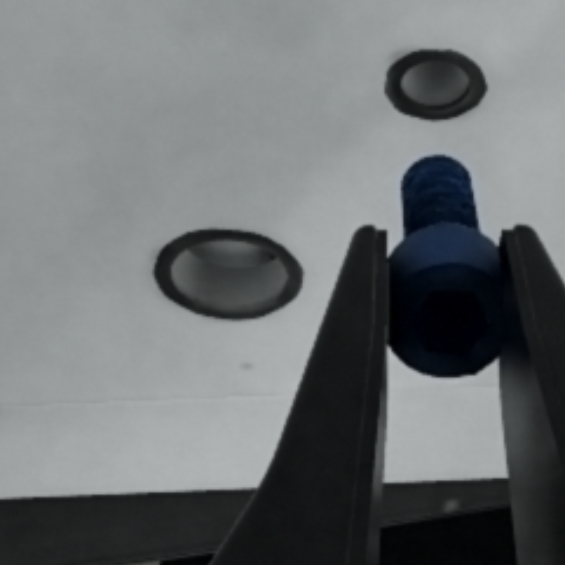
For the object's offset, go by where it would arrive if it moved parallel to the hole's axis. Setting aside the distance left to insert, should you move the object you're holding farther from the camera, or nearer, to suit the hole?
Farther
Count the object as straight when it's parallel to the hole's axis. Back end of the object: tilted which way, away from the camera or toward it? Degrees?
Toward the camera, 23°
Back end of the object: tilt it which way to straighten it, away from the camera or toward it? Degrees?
Away from the camera, 23°
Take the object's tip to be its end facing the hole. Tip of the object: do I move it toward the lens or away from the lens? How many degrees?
Toward the lens, 23°
